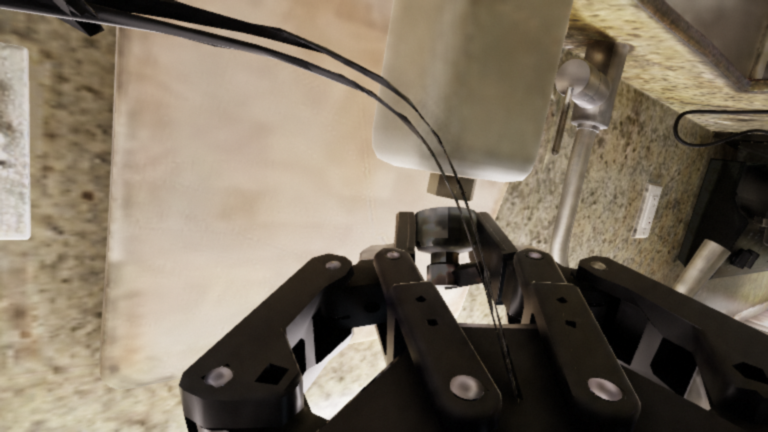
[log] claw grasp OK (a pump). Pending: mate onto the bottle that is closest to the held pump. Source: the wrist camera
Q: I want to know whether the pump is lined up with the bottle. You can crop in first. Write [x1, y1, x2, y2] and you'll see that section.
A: [370, 170, 520, 320]
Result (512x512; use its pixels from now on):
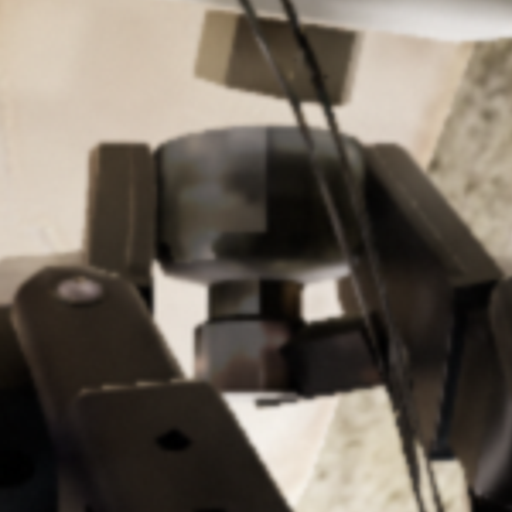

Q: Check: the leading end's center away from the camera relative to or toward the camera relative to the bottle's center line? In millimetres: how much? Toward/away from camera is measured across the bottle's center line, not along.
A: Hard to tell from this view: probably between 20.0 mm toward and 0.0 mm. A closer look or another angle would help.
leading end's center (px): (256, 148)
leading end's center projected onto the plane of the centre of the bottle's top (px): (268, 91)
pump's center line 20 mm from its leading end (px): (254, 310)
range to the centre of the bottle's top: 16.9 cm
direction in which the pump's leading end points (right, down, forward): [0.05, -0.97, 0.23]
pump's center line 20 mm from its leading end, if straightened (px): (224, 303)

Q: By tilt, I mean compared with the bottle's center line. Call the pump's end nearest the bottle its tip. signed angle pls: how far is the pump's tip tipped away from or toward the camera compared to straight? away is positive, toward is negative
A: +22°

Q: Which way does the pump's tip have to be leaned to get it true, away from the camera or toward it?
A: Toward
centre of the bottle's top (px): (271, 89)
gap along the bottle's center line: 7.0 mm
